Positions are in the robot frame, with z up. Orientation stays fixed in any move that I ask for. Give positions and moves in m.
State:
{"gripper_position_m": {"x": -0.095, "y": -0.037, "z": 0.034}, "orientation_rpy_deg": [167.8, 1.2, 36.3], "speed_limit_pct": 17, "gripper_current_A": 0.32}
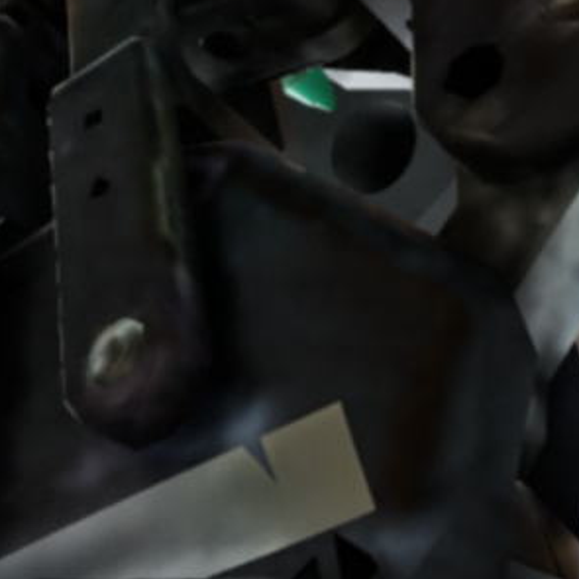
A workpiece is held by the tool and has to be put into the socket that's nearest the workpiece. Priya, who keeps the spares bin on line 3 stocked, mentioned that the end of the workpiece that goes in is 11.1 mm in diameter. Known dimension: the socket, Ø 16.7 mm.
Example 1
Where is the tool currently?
{"x": -0.095, "y": -0.037, "z": 0.034}
